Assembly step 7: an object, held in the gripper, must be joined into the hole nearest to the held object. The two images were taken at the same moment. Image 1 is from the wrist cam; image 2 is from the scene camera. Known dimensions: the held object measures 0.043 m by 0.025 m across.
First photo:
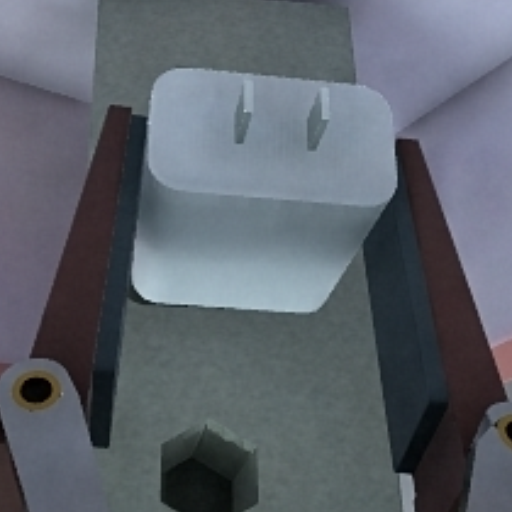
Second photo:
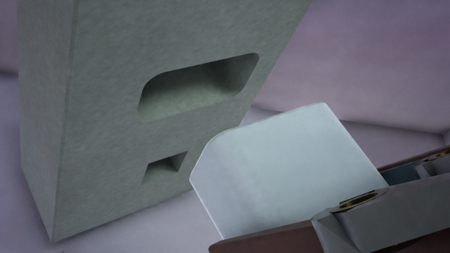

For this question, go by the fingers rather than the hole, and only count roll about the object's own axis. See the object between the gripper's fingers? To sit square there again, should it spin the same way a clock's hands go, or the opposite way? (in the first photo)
It should spin the same way as a clock's hands, by 2°.
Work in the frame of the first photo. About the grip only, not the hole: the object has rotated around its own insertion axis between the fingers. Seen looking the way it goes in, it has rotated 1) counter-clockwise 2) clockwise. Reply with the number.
1
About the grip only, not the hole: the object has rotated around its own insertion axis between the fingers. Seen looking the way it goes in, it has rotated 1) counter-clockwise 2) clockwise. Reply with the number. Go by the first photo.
1
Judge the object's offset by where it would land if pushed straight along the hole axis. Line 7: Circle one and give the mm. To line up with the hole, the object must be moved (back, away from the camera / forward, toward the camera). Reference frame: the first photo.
Back, away from the camera, 12.7 mm
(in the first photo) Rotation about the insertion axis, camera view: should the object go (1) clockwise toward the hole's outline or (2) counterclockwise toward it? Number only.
2
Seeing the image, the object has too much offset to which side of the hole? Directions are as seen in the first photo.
The right
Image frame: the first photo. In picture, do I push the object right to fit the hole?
No
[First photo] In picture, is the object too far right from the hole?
Yes
